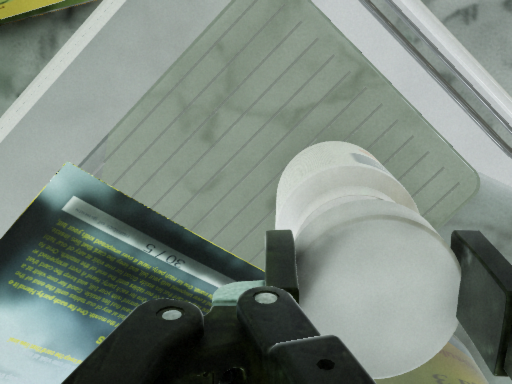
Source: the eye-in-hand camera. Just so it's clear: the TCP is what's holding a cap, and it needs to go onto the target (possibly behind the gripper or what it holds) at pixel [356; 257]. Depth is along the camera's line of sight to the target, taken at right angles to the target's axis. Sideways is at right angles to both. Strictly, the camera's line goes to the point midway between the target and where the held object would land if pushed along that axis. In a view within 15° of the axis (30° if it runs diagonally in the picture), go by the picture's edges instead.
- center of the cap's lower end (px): (365,277)
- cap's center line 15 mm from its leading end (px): (375,300)
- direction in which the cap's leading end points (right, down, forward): [0.00, -0.26, 0.97]
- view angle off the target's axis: 19 degrees
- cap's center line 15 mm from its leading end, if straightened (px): (373,297)
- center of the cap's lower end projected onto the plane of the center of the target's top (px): (357,257)

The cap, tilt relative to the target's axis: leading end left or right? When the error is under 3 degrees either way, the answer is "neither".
neither

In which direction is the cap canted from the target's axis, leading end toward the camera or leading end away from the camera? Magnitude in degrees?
toward, 4 degrees

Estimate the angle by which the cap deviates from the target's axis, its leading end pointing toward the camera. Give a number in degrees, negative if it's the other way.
+4
